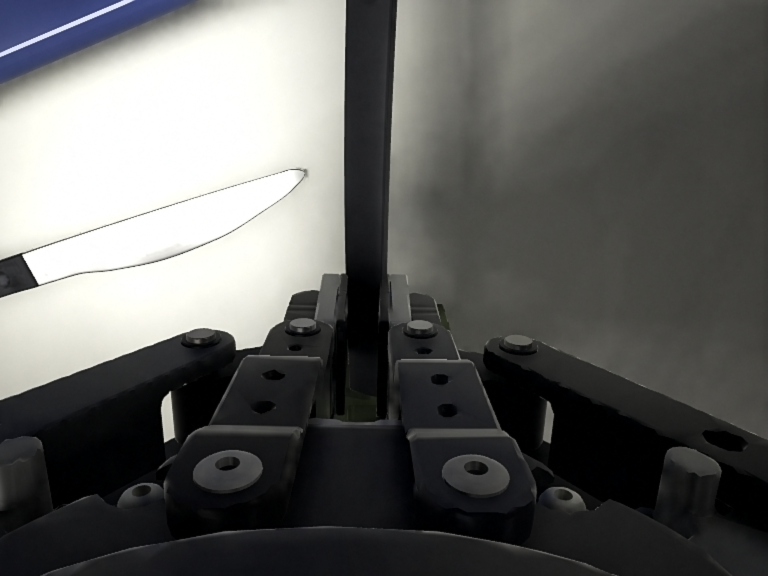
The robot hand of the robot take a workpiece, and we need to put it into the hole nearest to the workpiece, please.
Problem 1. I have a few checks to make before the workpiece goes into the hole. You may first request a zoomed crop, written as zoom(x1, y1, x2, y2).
zoom(310, 310, 460, 460)
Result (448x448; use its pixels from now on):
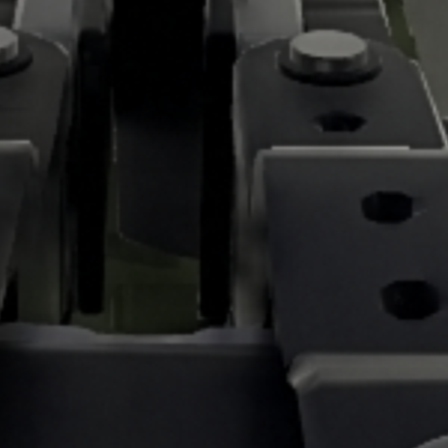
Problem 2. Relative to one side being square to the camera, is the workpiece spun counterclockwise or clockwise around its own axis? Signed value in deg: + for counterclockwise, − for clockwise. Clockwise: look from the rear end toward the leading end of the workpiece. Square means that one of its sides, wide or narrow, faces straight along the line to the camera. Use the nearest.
-26
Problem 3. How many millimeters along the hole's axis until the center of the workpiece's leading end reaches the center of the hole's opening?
1.6 mm
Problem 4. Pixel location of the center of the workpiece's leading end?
(170, 251)
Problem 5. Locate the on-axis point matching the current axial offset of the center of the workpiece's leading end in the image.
(194, 293)
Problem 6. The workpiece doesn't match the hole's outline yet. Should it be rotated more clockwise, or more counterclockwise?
It should be rotated more counterclockwise.
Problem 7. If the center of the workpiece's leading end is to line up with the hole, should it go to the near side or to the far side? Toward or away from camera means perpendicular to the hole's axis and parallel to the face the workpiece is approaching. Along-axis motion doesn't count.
near side
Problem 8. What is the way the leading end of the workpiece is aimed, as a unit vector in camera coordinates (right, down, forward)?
[-0.03, 0.93, 0.36]
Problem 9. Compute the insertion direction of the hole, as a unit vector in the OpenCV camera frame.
[-0.03, 0.94, 0.35]
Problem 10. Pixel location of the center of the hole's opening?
(193, 309)
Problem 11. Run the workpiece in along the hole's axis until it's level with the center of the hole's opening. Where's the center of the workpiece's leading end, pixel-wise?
(170, 266)
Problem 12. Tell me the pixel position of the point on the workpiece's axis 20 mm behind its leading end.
(174, 53)
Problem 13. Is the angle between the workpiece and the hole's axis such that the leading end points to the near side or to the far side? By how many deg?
far side, 1°
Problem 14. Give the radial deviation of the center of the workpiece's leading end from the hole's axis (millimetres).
7.6 mm
